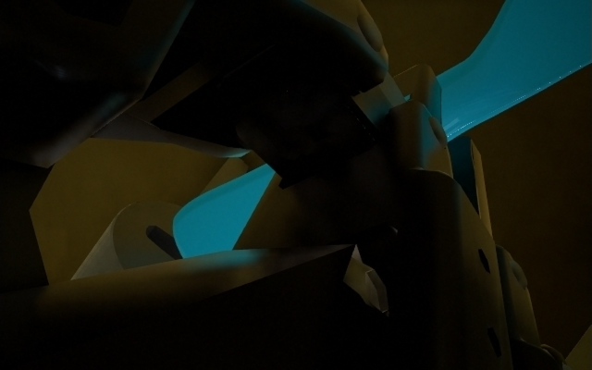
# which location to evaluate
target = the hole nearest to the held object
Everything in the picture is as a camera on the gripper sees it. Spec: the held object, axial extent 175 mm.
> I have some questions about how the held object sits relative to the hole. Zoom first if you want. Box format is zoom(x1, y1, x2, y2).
zoom(100, 160, 300, 360)
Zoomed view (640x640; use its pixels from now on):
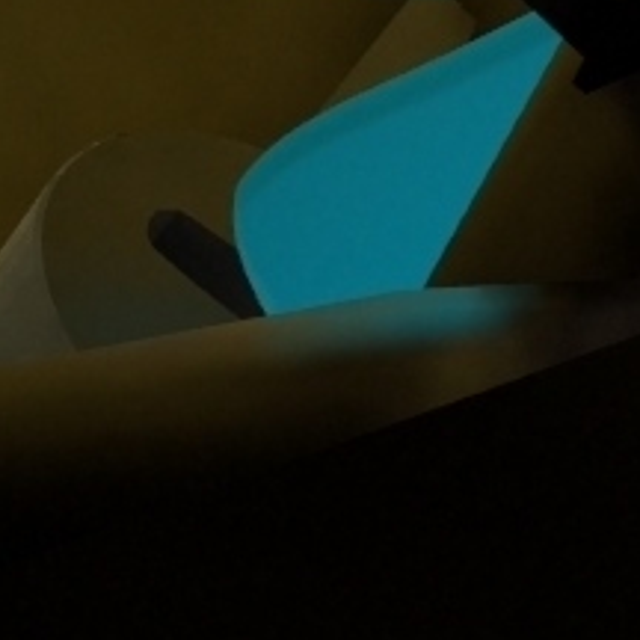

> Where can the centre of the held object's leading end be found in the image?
(277, 306)

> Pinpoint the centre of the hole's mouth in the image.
(278, 311)

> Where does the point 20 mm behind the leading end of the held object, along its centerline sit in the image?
(449, 209)

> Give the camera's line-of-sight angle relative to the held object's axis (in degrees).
55.2°

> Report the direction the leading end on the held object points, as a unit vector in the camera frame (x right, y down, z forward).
[-0.82, 0.47, 0.34]

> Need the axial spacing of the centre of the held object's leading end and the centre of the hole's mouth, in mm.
1.7 mm

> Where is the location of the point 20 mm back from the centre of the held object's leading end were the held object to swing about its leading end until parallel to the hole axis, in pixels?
(401, 157)

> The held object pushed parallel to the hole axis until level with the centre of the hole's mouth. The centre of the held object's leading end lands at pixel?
(268, 318)

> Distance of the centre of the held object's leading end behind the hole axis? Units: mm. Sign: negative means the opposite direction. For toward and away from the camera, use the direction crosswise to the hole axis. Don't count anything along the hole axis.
-1.8

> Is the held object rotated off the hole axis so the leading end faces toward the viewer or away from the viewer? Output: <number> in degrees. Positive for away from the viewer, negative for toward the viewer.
0.3
